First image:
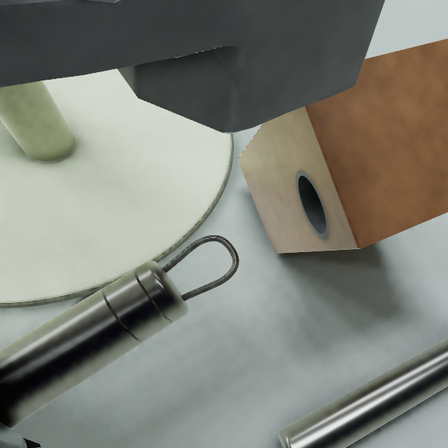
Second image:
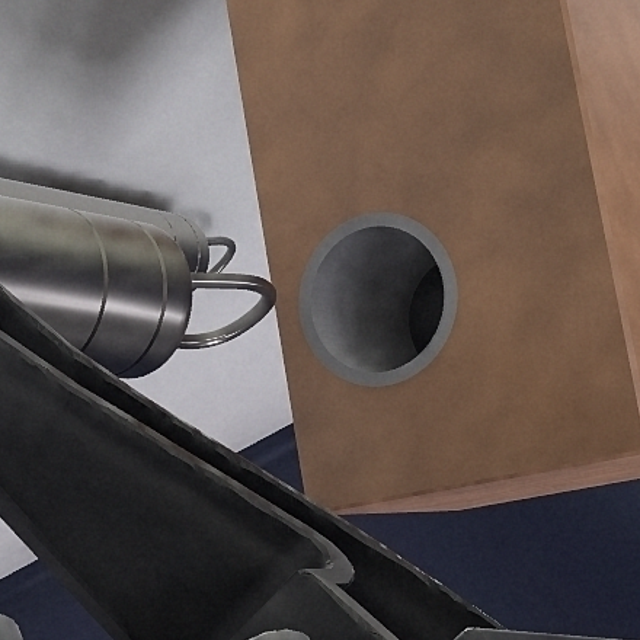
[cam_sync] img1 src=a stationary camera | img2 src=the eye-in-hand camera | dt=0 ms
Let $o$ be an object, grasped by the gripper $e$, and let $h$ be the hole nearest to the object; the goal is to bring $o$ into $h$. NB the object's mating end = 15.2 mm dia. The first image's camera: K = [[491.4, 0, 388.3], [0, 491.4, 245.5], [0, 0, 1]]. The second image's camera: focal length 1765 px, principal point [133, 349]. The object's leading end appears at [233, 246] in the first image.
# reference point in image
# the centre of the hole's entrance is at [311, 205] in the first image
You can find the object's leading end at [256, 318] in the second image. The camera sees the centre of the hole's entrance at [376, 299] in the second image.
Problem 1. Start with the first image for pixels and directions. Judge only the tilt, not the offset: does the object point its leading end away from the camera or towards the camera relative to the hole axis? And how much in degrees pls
Towards, 4.4°

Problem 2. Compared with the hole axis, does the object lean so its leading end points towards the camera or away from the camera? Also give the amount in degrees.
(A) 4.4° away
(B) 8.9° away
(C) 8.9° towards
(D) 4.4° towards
D

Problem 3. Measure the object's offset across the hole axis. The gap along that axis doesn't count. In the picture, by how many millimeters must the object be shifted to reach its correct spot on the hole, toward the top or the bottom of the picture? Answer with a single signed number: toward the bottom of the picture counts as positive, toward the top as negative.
-3.0 mm

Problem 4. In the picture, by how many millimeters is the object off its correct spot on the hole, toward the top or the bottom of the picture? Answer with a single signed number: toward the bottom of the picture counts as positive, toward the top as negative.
+3.0 mm

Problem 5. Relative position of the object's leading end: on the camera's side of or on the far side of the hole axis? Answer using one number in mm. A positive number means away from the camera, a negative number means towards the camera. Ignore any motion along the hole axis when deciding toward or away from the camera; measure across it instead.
-3.4
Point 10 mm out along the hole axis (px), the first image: [277, 218]
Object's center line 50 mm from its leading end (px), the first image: [31, 373]
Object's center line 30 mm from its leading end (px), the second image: [37, 286]
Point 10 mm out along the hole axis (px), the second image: [335, 291]
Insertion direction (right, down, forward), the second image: [0.55, 0.06, 0.83]
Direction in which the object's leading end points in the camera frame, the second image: [0.72, 0.09, 0.69]
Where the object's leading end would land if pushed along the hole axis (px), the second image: [358, 334]
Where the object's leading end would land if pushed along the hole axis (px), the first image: [319, 214]

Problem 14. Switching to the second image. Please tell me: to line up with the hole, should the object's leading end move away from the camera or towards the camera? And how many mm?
Towards, 1.5 mm

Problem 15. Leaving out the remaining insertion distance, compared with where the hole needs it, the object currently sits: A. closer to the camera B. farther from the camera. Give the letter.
B
